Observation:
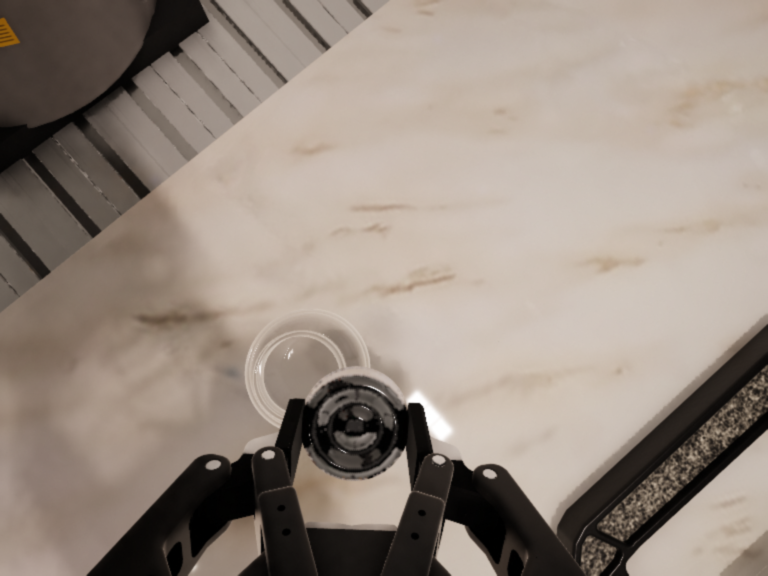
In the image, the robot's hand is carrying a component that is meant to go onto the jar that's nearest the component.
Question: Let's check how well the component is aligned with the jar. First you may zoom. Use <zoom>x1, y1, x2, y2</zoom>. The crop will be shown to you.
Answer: <zoom>190, 250, 510, 570</zoom>
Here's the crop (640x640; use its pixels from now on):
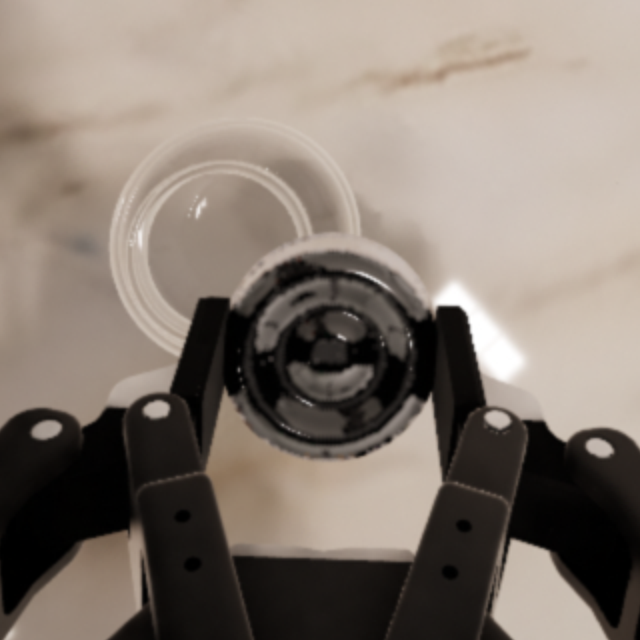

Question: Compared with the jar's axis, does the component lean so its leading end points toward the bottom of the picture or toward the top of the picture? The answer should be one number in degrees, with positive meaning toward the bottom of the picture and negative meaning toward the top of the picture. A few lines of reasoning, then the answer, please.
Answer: Leading end at x=331, y=336
10 mm back along its center line: x=331, y=351
If it were straight, that would be at x=330, y=345
The difference has a component of 6.7 px toward the bottom of the picture
At about 4.33 px/mm, that's 6.7 / 4.33 = 1.5 mm
Its rear end leans asin(1.5 / 10) = 9° that way, so its leading end points toward the top of the picture
Final answer: -9

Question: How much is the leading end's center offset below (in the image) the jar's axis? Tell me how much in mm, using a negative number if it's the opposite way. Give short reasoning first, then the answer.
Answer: Leading end at x=331, y=336, jar at x=217, y=255
Gap along the axis ≈ 8.3 mm
Pushed straight on, it lands at x=331, y=329
Its miss has a component of 75.7 px toward the bottom of the picture
Scale that way ≈ 3.94 px/mm
Offset = 75.7 / 3.94 = 19.2 mm
Final answer: +19.2

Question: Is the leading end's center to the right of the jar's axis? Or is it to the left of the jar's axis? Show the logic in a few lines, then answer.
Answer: Leading end at x=331, y=336, jar at x=217, y=255
Gap along the axis ≈ 8.3 mm
Pushed straight on, it lands at x=331, y=329
Its miss has a component of 114.6 px right
Scale that way ≈ 3.88 px/mm
Offset = 114.6 / 3.88 = 29.5 mm
Final answer: right

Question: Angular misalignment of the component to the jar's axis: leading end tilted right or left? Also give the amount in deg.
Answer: 0 degrees
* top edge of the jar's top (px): x=219, y=162
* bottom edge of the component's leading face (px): x=330, y=439
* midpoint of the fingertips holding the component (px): x=332, y=328
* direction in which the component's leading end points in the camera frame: [-0.06, -0.05, 1.00]
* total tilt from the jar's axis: 9 degrees
